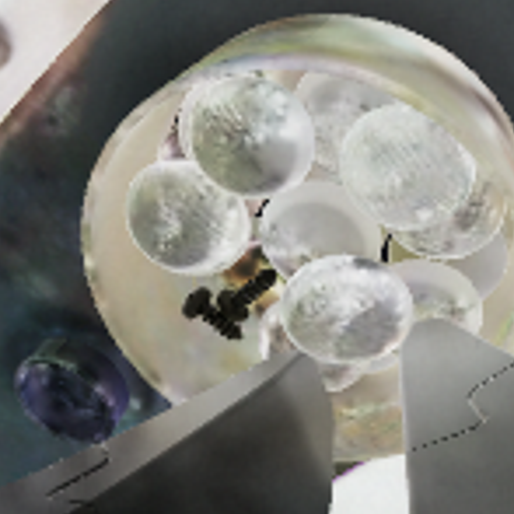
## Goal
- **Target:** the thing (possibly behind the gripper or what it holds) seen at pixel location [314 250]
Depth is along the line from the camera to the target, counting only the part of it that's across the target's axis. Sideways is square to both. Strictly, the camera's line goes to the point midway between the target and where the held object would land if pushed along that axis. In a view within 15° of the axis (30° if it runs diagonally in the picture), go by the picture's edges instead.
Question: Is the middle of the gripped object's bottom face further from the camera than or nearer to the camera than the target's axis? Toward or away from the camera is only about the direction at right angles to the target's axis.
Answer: further

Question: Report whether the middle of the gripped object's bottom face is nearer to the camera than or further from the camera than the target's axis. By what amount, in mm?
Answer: further, 1.4 mm

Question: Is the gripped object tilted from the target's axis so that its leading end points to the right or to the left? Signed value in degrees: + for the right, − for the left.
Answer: -11

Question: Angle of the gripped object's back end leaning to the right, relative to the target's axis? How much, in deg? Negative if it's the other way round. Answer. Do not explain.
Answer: 11

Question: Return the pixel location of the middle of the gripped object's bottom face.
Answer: (346, 306)

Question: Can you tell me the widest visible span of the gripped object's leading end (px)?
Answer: 134 px

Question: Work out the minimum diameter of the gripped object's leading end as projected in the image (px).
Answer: 102 px

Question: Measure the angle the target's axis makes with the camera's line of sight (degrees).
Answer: 32°

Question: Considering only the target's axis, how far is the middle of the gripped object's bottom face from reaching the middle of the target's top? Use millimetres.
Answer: 6.9 mm

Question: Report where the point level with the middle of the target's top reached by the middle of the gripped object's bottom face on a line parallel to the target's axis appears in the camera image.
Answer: (356, 276)
